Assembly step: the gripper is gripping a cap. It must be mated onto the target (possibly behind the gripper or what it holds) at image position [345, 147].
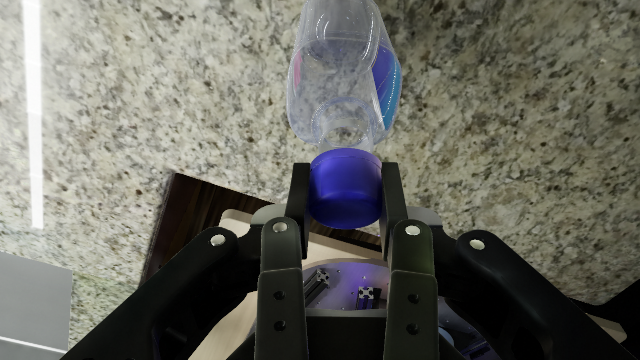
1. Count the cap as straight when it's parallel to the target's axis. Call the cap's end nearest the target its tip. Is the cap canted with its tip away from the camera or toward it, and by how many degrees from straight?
Tip toward the camera, 20°
